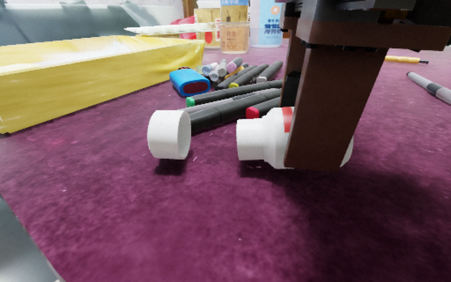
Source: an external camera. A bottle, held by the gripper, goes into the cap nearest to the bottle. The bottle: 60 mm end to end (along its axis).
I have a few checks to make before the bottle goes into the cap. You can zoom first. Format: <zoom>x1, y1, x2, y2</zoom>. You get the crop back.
<zoom>130, 80, 290, 240</zoom>
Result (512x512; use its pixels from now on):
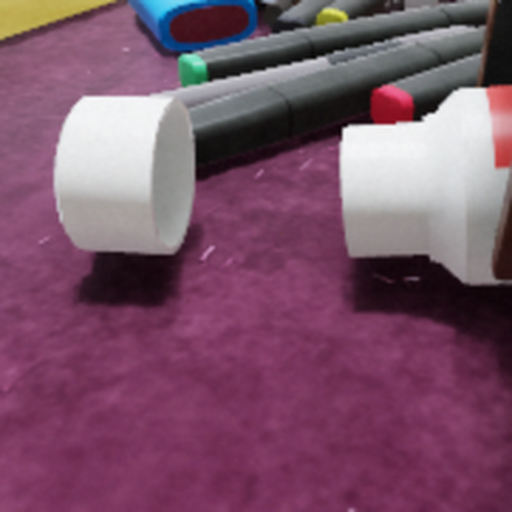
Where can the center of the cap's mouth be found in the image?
(175, 176)
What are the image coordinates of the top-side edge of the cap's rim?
(177, 105)
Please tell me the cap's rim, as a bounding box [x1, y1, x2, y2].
[152, 105, 193, 246]
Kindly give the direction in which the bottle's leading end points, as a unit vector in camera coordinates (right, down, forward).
[-0.99, 0.04, 0.15]
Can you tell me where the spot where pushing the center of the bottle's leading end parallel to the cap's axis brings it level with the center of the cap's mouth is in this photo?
(175, 184)
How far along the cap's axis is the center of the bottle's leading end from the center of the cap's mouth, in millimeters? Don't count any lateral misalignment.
33.9 mm
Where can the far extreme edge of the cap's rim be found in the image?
(193, 177)
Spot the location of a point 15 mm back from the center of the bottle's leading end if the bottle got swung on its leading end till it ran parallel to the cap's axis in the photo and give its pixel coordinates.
(427, 195)
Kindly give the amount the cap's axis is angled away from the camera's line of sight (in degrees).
74
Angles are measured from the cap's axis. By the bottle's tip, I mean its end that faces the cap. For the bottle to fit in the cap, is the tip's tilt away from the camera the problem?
Yes
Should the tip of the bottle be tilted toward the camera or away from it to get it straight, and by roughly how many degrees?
Toward the camera, 3°
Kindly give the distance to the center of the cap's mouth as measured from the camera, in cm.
14.5 cm
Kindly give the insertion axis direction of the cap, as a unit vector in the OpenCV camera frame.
[-0.99, -0.04, 0.10]
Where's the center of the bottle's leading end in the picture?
(348, 191)
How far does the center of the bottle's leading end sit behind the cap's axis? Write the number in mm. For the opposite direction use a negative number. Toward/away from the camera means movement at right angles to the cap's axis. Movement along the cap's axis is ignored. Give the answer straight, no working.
0.7
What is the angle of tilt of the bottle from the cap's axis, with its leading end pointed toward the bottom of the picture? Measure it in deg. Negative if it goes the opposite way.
5
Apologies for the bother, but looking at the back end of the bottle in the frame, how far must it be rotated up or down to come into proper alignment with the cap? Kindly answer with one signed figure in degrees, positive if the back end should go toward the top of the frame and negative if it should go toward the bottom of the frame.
-5°
